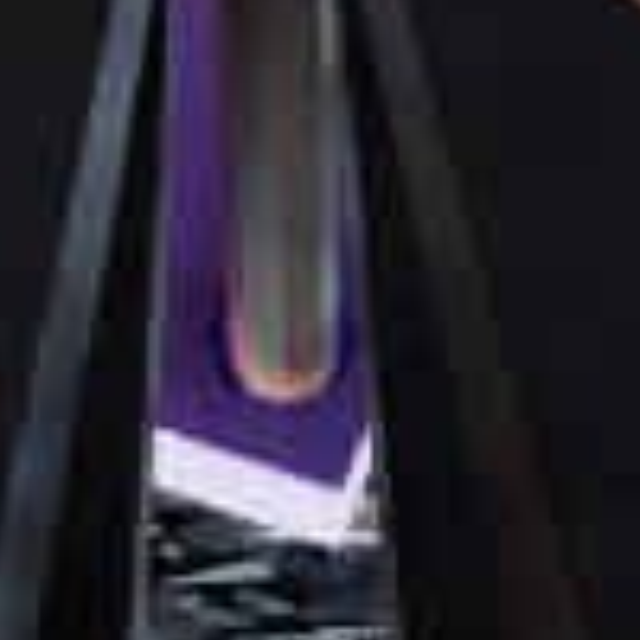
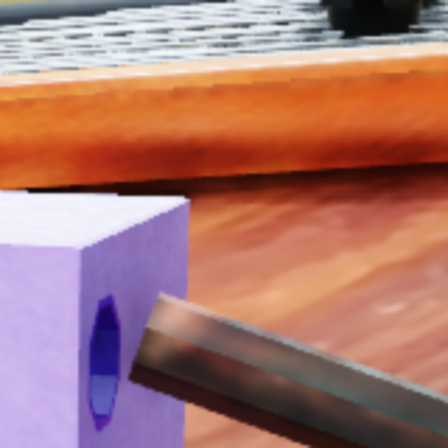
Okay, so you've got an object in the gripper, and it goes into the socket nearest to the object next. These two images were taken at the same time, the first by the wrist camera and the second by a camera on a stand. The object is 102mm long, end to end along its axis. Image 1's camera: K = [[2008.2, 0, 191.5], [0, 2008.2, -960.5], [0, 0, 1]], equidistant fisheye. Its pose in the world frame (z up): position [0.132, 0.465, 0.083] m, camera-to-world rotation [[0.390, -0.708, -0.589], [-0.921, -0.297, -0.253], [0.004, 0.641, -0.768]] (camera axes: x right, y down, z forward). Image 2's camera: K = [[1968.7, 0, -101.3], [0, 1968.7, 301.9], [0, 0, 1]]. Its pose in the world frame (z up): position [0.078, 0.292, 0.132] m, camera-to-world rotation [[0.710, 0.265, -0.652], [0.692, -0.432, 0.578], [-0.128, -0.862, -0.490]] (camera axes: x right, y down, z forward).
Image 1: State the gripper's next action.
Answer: Swing the object's back end 20° toward the bottom of the picture, pivoting on its leading end. Shift the object 2.9 mm toward the top of the picture. Then push it straight in.
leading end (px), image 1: [284, 364]
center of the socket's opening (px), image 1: [282, 338]
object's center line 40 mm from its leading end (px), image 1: [273, 37]
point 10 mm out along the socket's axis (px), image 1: [280, 310]
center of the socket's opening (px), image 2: [104, 362]
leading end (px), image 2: [143, 336]
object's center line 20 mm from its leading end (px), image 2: [381, 421]
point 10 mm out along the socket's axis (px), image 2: [225, 370]
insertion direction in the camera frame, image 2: [-0.94, -0.05, 0.33]
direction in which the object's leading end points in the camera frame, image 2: [-0.93, -0.34, 0.15]
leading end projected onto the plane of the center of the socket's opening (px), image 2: [101, 333]
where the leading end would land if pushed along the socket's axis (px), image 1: [285, 373]

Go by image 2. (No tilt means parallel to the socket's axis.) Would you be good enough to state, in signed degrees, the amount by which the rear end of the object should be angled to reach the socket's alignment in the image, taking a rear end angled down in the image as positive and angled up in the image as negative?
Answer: -17°

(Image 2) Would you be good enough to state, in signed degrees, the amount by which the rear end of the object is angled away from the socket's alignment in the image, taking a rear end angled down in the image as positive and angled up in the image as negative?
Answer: +17°

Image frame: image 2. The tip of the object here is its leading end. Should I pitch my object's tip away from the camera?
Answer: Yes.
